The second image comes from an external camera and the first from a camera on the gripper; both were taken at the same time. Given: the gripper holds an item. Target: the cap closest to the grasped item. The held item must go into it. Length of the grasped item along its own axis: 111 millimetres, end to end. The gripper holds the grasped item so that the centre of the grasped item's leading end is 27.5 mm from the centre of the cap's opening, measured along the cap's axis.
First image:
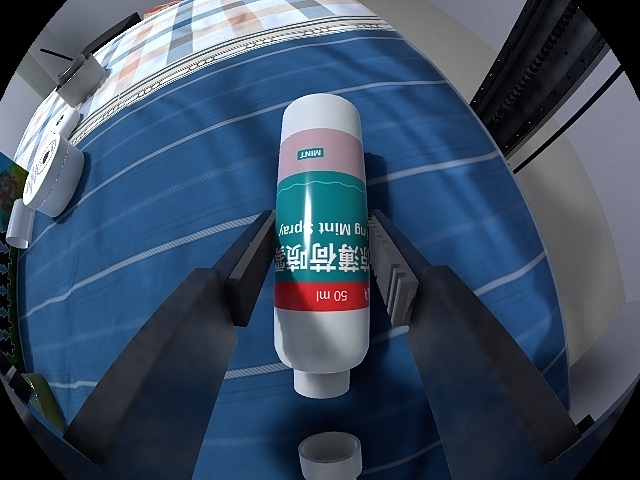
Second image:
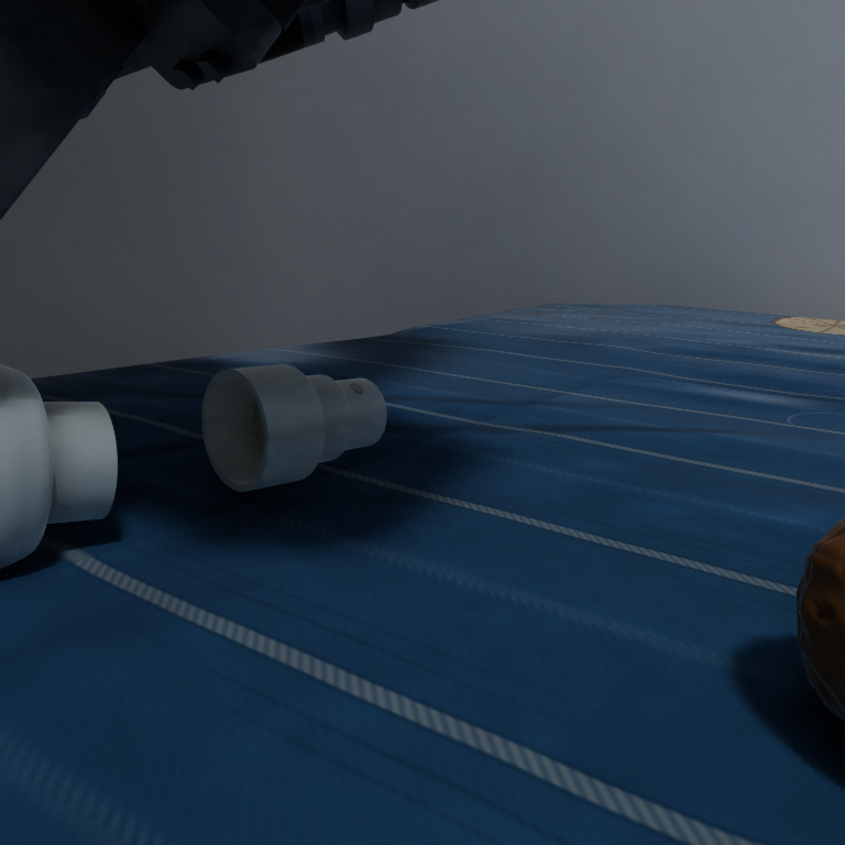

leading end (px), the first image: (321, 386)
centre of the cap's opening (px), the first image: (329, 446)
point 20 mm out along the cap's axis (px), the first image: (324, 405)
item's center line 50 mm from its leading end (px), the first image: (321, 254)
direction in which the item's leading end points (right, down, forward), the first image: [0.00, 0.99, -0.17]
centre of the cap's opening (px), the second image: (233, 430)
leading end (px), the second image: (97, 460)
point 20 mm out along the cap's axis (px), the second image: (137, 444)
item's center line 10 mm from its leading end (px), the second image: (36, 463)
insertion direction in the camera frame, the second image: [0.71, -0.12, 0.69]
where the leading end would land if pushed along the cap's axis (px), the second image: (234, 439)
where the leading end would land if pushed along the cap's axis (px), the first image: (328, 444)
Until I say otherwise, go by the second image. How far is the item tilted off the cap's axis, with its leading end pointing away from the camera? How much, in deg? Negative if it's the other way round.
-4.3
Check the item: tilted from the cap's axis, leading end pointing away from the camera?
no
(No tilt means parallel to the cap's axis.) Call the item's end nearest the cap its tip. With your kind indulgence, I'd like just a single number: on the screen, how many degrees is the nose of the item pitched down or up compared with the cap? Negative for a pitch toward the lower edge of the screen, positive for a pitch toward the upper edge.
-6.2°
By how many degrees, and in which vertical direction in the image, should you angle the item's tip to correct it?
6.2° up
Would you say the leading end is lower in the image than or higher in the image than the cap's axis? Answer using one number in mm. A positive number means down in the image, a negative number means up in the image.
2
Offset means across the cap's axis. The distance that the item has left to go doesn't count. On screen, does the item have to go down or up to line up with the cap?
Up
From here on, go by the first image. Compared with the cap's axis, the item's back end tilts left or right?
right
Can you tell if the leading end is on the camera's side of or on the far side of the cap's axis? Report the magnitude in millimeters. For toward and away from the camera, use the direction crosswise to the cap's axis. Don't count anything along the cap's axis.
far side, 2 mm
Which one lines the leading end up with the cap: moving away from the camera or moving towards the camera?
towards
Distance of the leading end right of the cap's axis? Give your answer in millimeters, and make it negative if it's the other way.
0
